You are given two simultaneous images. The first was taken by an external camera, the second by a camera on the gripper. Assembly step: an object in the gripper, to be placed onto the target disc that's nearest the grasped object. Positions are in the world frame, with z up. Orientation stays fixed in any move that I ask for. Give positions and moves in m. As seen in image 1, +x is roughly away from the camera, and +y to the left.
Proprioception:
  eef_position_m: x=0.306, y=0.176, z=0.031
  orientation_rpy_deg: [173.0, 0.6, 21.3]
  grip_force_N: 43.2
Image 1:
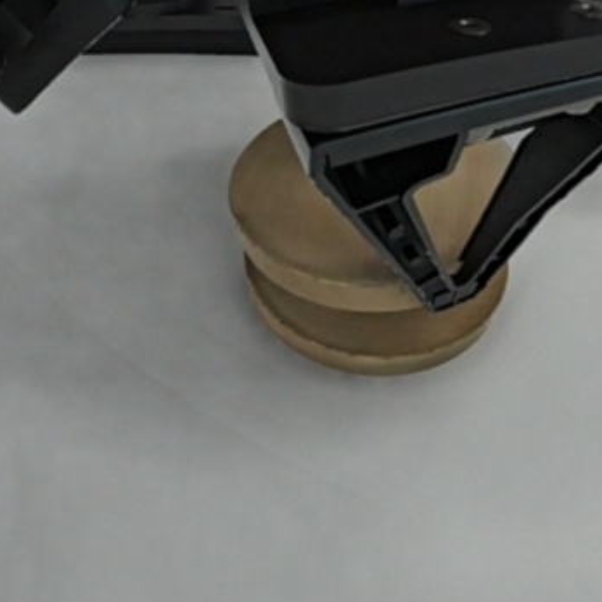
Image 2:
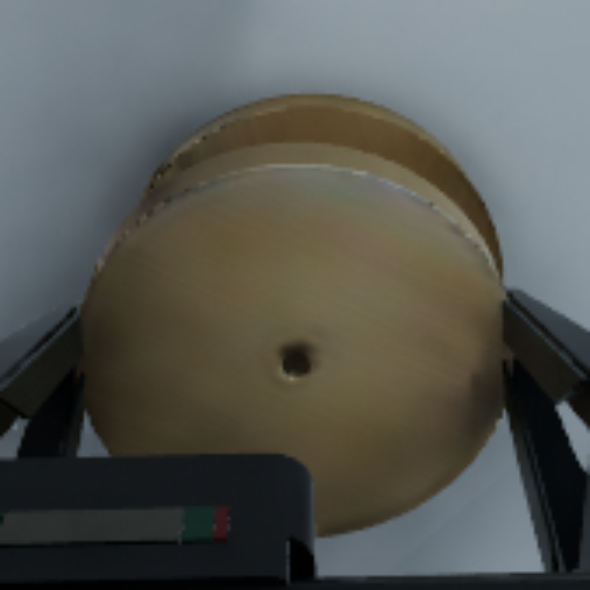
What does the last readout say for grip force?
43.2 N

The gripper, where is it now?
x=0.306, y=0.176, z=0.031
